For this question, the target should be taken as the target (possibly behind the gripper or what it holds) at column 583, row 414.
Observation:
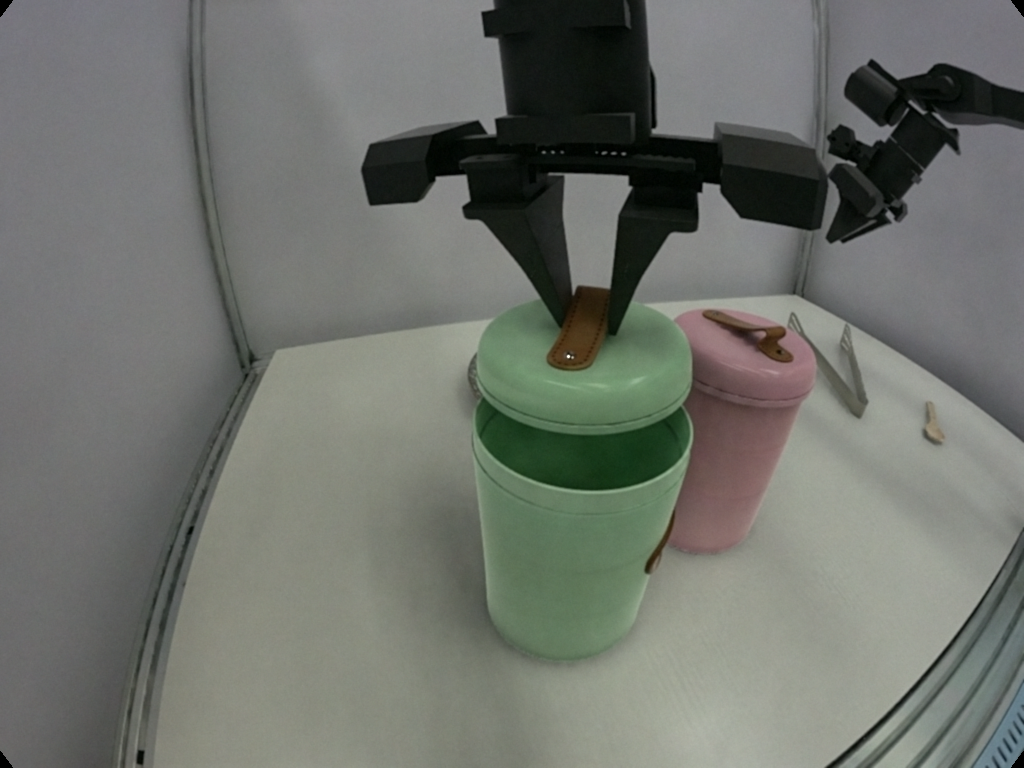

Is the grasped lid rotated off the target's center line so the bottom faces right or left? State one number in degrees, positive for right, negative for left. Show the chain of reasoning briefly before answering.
Bottom at [584, 366]
30 mm back along its center line: [585, 314]
If it were straight, that would be at [587, 313]
The difference has a component of 2.1 px left
At about 2.03 px/mm, that's 2.1 / 2.03 = 1.0 mm
Its upper end leans asin(1.0 / 30) = 2° that way, so its bottom points right
Answer: +2

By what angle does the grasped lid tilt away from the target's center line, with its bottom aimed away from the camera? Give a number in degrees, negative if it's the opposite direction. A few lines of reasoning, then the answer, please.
If it were straight, the grasped lid would be seen about 62° from end-on
It's seen about 60° from end-on
Its upper end leans 62 - 60 = 2° towards the camera, so its bottom points away from the camera
Answer: +2

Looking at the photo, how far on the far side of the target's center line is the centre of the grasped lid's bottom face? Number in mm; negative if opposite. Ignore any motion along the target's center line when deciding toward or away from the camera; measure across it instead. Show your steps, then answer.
Bottom at [584, 366], target at [583, 414]
Gap along the axis ≈ 7.0 mm
Pushed straight on, it lands at [583, 378]
Its miss has a component of 35.3 px away from the camera
Scale that way ≈ 1.06 px/mm
Offset = 35.3 / 1.06 = 33.3 mm
Answer: +33.3

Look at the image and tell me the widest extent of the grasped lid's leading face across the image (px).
214 px

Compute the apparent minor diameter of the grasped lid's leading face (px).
113 px

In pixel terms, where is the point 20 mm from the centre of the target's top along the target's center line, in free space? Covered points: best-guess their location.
[586, 376]

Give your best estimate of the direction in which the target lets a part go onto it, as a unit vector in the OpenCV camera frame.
[0.02, 0.86, 0.51]

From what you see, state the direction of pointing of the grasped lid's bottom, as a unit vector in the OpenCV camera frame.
[0.06, 0.84, 0.54]
